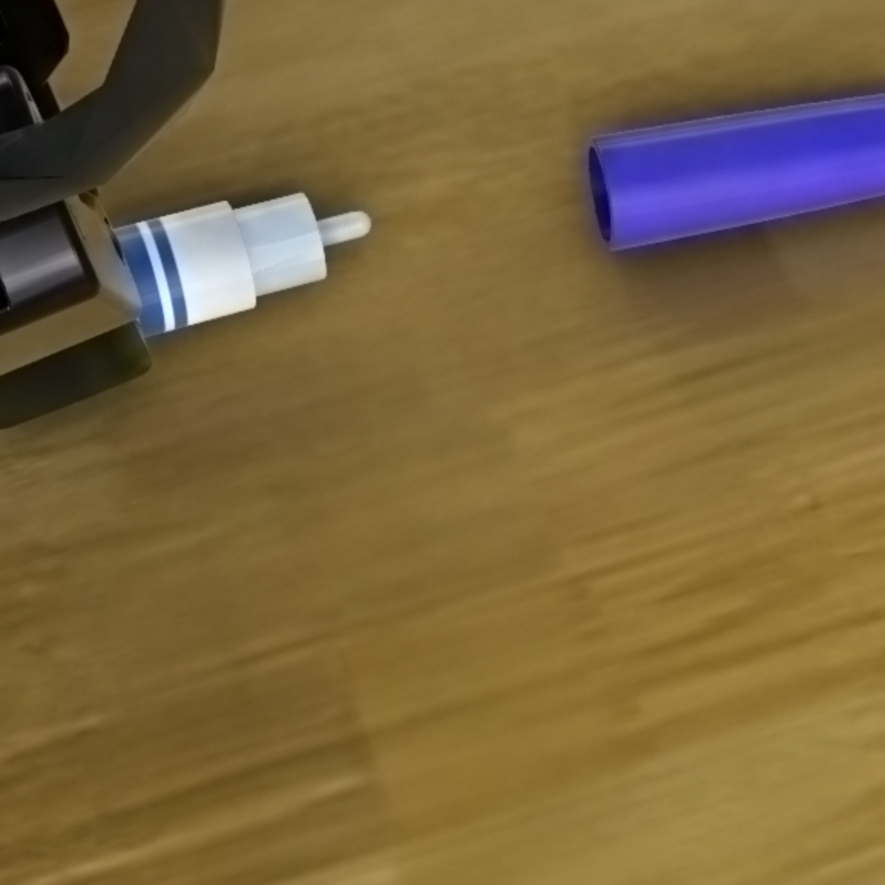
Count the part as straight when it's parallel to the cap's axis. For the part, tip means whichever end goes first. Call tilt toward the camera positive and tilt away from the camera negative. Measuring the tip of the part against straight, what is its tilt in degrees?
-6°
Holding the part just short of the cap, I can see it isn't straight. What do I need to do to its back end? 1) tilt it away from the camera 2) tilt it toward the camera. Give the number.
1
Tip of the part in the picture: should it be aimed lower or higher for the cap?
lower
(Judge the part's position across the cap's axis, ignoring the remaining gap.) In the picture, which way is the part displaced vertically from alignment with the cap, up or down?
Up
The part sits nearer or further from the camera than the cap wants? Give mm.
Nearer, 2 mm.
